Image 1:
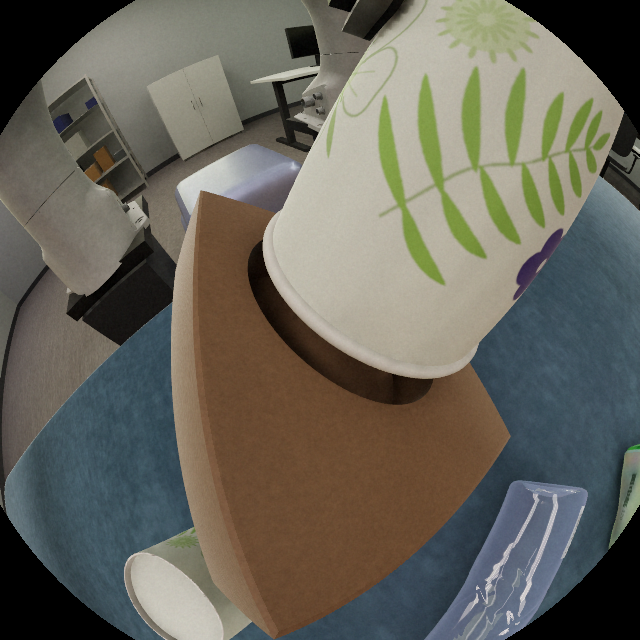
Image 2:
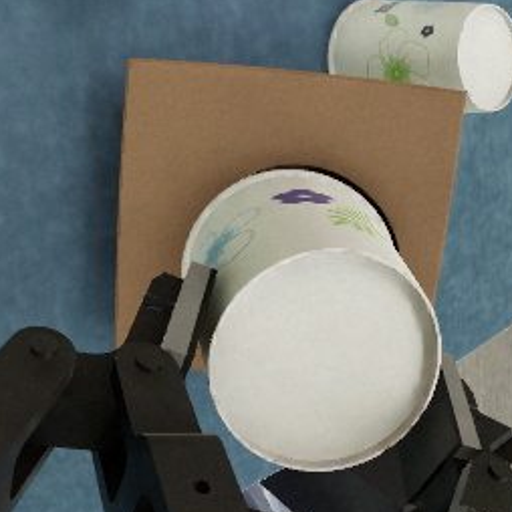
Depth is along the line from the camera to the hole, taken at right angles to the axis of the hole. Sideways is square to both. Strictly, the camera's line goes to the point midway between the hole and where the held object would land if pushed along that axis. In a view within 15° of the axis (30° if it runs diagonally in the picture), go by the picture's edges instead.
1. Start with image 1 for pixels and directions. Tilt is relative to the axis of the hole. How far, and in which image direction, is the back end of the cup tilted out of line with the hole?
6.5° to the left
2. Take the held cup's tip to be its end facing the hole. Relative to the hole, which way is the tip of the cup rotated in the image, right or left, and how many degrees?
Right, 6.5 degrees
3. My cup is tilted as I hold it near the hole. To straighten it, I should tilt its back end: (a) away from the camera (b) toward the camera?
a
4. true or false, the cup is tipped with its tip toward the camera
false
